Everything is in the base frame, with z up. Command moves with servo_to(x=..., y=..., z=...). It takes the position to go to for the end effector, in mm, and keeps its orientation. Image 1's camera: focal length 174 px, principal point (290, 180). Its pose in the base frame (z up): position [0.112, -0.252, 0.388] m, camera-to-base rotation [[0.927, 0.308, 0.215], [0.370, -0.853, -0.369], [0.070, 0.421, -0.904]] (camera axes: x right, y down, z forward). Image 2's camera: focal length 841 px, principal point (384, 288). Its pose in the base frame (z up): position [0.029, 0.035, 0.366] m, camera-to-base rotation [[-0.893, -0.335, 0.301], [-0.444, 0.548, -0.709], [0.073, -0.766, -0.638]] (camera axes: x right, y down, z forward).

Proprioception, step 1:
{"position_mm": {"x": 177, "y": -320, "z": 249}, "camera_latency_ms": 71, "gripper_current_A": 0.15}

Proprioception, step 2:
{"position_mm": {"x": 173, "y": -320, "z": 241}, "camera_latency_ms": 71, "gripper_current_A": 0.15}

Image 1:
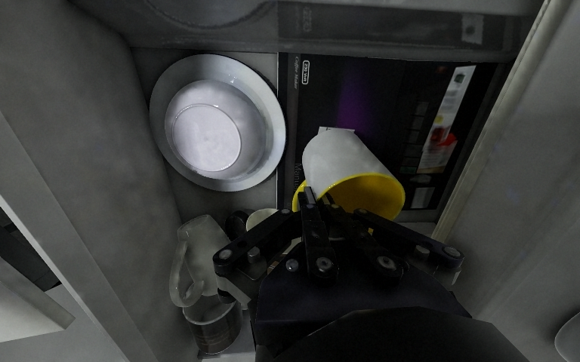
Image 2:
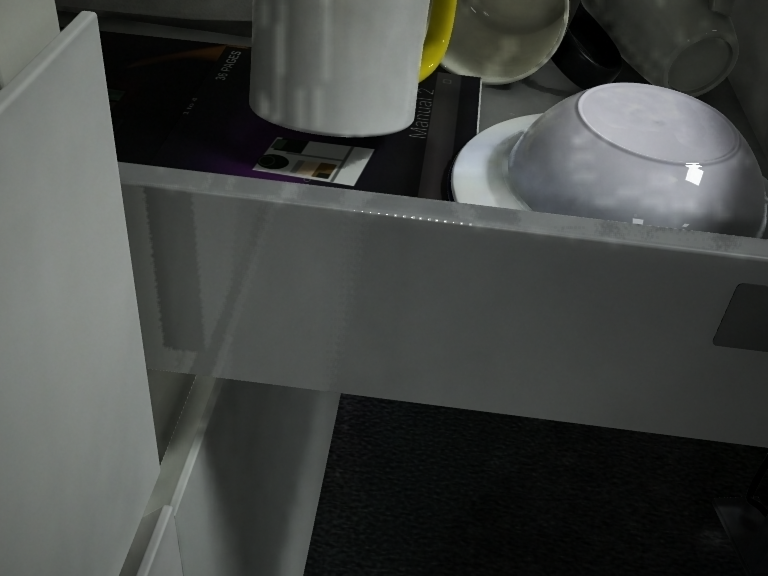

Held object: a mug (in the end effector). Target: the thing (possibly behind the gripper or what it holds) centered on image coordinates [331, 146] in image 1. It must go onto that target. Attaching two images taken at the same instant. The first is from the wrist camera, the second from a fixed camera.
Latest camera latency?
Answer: 71 ms

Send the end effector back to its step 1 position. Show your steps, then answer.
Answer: Now at {"x": 173, "y": -320, "z": 241}
Move by {"x": 4, "y": 0, "z": 8}
x: 173 + 4 = 177
y: -320 + 0 = -320
z: 241 + 8 = 249
So: servo_to(x=177, y=-320, z=249)
